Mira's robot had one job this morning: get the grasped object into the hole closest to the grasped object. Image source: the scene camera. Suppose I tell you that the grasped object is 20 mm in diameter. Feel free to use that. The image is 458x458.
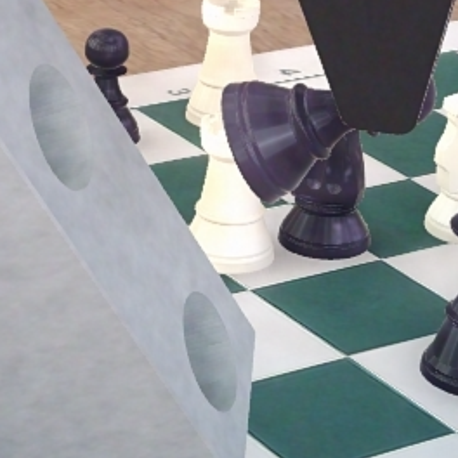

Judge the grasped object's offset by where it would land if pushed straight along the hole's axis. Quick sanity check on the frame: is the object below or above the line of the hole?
Below

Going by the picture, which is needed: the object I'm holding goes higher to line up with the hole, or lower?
higher

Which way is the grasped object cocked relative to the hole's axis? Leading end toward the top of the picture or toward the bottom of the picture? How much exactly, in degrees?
down, 3 degrees

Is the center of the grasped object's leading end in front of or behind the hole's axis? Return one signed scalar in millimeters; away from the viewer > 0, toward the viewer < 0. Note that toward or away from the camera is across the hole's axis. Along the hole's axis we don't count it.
8.0

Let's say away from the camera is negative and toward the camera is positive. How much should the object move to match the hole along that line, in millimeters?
+8.0 mm

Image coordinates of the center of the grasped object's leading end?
(249, 143)

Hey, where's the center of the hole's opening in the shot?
(61, 127)

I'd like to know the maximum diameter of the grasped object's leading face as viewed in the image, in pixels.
127 px

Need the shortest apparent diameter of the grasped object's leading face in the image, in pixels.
41 px

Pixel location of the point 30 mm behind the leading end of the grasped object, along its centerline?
(424, 80)

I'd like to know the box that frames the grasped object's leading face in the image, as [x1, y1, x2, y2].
[220, 83, 278, 204]

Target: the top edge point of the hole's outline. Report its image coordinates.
(42, 63)

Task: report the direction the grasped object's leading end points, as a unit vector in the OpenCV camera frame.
[-0.88, 0.35, 0.33]

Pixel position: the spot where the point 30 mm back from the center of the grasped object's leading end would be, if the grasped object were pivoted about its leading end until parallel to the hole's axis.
(427, 89)
